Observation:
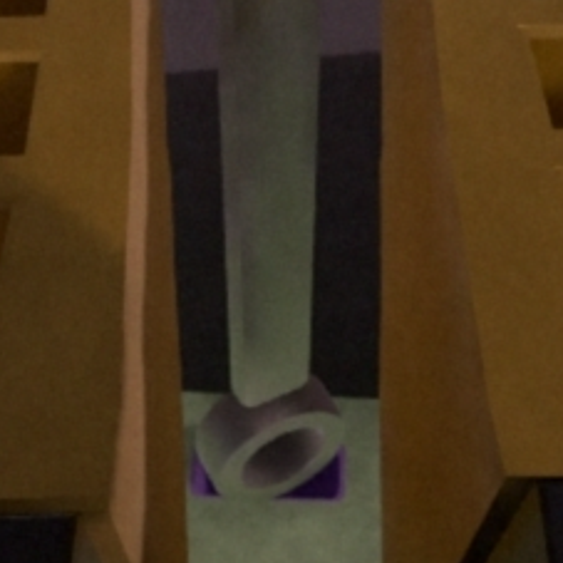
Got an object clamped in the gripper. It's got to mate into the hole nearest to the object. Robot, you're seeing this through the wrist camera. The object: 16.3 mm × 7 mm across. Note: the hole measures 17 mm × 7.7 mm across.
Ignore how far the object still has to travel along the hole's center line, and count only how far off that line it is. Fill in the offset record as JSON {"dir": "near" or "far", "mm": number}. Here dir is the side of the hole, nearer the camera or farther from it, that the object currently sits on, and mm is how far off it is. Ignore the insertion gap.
{"dir": "near", "mm": 1.7}

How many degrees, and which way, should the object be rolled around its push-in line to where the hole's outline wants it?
29° clockwise.

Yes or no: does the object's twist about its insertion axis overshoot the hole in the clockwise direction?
No

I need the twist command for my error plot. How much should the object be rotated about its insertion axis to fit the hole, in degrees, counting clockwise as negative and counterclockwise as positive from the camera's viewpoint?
-29°
